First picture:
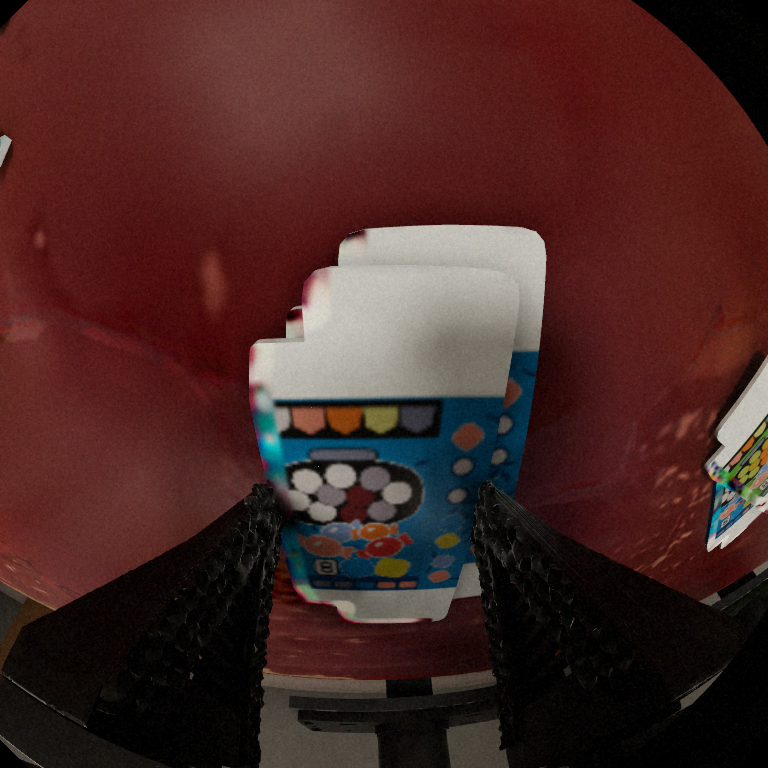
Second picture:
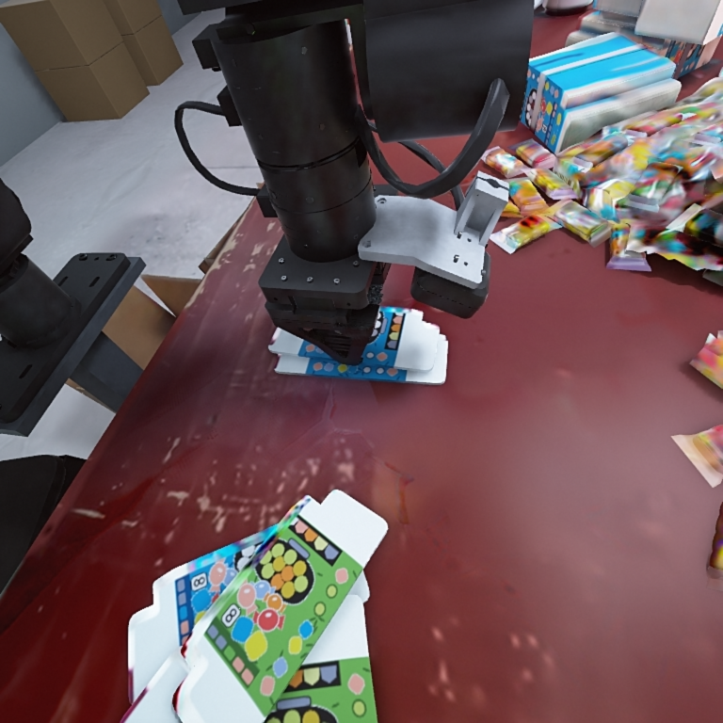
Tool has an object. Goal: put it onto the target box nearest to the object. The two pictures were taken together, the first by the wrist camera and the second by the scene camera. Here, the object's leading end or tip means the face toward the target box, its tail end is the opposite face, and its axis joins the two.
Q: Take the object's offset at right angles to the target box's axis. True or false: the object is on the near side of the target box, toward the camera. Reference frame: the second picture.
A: False
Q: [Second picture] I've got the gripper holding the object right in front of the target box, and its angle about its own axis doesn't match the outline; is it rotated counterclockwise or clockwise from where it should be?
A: It's rotated 4° clockwise from where it should be.
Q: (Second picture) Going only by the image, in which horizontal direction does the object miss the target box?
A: Leftward
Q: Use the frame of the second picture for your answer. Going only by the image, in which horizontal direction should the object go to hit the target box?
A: Rightward
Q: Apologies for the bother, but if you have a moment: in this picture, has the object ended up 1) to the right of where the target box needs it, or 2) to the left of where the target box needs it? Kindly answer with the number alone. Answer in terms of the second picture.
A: 2
